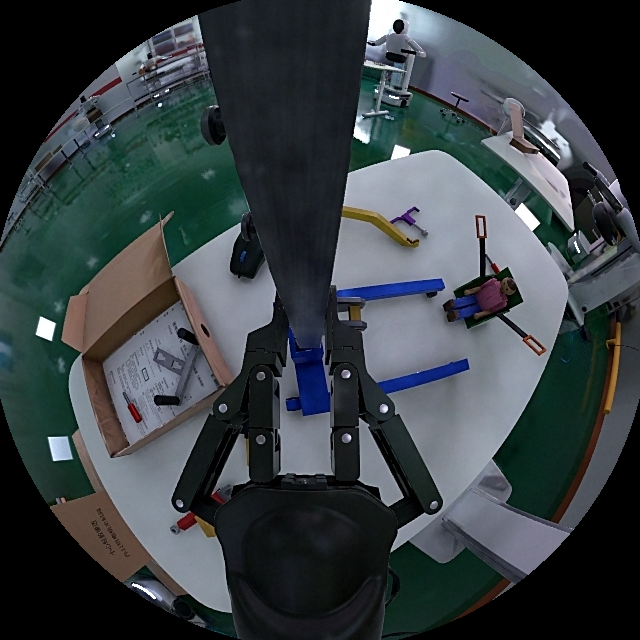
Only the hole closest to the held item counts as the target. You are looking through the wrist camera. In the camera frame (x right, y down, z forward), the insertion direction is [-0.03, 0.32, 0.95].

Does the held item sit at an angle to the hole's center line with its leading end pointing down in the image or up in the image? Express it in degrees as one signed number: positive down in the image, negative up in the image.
-1
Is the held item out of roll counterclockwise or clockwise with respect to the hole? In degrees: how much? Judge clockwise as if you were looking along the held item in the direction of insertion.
9° clockwise
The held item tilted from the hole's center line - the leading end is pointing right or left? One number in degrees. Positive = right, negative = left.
0
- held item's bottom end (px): (309, 337)
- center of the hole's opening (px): (305, 340)
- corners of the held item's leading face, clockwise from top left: (299, 327), (320, 327), (320, 348), (298, 348)
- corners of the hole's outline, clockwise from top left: (292, 331), (314, 328), (317, 348), (295, 352)
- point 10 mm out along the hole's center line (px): (304, 337)
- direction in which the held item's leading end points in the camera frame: [-0.02, 0.29, 0.96]
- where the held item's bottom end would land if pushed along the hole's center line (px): (309, 341)
